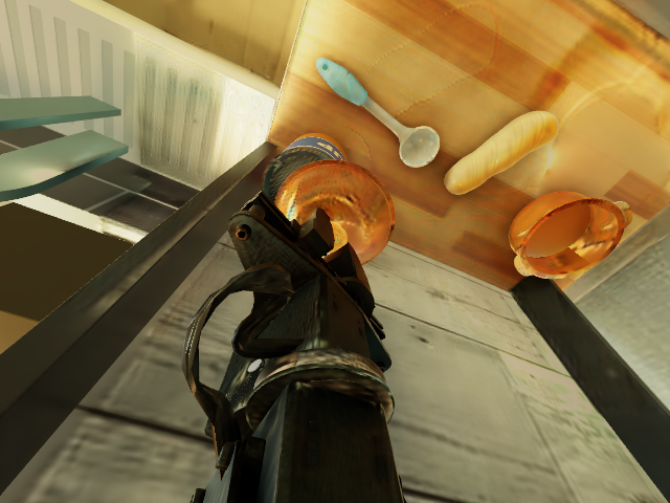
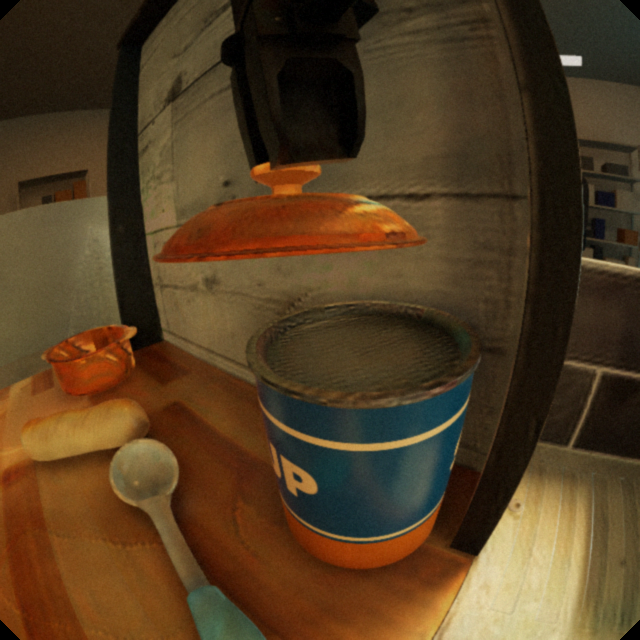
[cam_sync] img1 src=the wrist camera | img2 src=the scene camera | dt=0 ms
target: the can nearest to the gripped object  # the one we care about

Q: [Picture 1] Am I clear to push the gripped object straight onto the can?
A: Not yet. Shift the gripped object 25.5 mm left and 3.2 mm to the near side. Then guide it straight on.
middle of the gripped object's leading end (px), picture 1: (333, 221)
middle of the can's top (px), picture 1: (304, 194)
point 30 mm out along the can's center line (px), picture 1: (297, 209)
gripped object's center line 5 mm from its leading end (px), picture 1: (332, 224)
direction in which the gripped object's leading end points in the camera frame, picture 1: [0.08, -0.54, 0.84]
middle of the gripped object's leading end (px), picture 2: (289, 242)
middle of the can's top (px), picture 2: (363, 332)
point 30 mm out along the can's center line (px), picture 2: (359, 225)
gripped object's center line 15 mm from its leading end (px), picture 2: (286, 195)
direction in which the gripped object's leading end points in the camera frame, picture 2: [0.04, 0.95, 0.32]
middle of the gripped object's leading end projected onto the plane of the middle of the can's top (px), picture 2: (296, 318)
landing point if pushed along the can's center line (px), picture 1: (335, 207)
